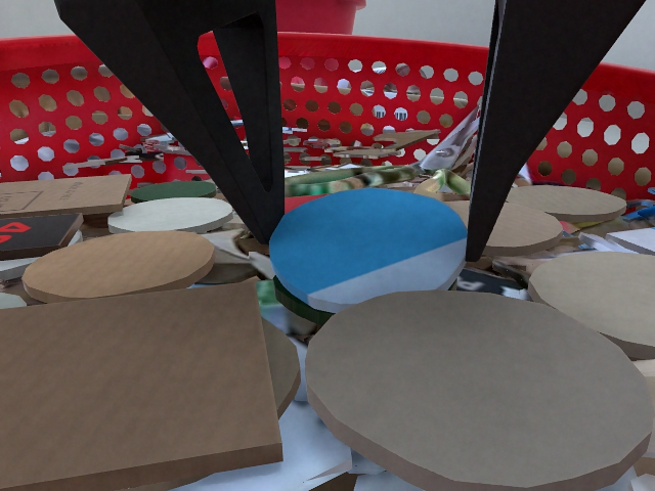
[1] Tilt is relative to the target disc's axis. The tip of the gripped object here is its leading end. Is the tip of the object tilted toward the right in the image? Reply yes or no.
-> yes
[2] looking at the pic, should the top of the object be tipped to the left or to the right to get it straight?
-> right
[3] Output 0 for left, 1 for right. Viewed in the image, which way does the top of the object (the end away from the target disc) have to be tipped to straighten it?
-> 1
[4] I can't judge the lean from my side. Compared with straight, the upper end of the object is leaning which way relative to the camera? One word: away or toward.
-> toward
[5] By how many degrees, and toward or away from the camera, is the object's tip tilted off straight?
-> 16 degrees, away from the camera.
